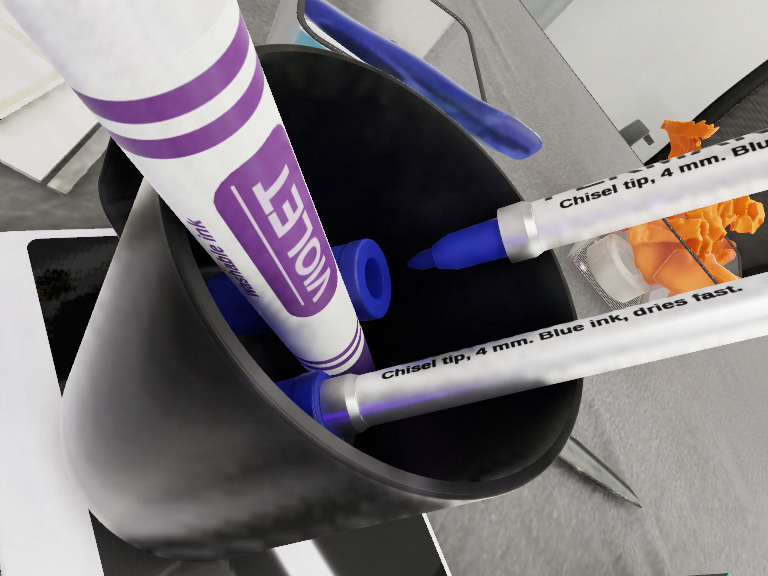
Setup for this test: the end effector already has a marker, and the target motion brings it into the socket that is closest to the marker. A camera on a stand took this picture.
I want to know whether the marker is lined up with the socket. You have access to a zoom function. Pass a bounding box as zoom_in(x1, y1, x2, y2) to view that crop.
zoom_in(340, 160, 540, 360)
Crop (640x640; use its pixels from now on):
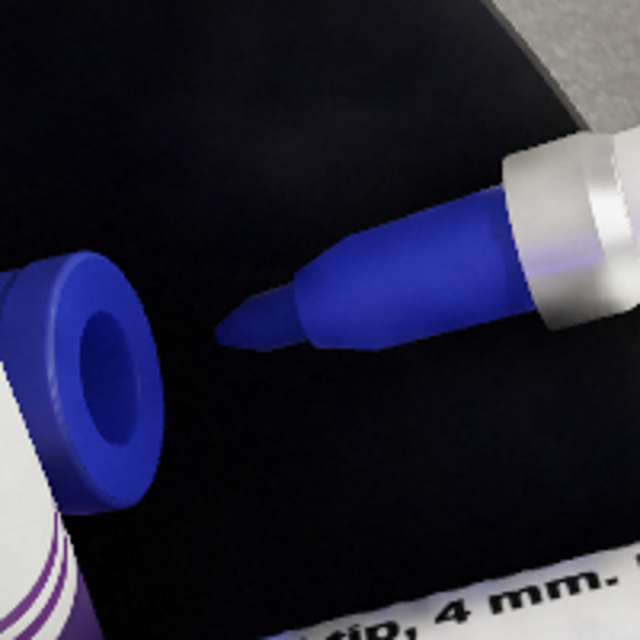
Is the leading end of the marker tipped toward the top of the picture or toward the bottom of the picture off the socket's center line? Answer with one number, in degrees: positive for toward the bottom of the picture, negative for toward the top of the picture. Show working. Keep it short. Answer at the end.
Leading end at (219,335)
20 mm back along its center line: (487,258)
If it were straight, that would be at (492,286)
The difference has a component of 29.2 px toward the top of the picture
At about 14.8 px/mm, that's 29.2 / 14.8 = 2.0 mm
Its rear end leans asin(2.0 / 20) = 6° that way, so its leading end points toward the bottom of the picture
Answer: +6
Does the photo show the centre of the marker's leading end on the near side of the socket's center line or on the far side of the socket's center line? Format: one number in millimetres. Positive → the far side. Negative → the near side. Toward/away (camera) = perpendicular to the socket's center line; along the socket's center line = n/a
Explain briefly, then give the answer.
Leading end at (219,335), socket at (111,379)
Gap along the axis ≈ 8.1 mm
Pushed straight in, it lands at (119,353)
Its miss has a component of 12.1 px to the far side
Scale that way ≈ 5.6 px/mm
Offset = 12.1 / 5.6 = 2.2 mm
Answer: +2.2
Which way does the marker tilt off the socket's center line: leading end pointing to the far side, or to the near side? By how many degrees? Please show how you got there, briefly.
If it were straight, the marker would be seen about 69° from end-on
It's seen about 71° from end-on
Its rear end leans 71 - 69 = 2° to the far side, so its leading end points to the near side
Answer: near side, 2°
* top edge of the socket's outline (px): (99,314)
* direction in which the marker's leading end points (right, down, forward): [-0.89, 0.24, 0.39]
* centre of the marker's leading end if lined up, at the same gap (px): (212,361)
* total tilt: 6°
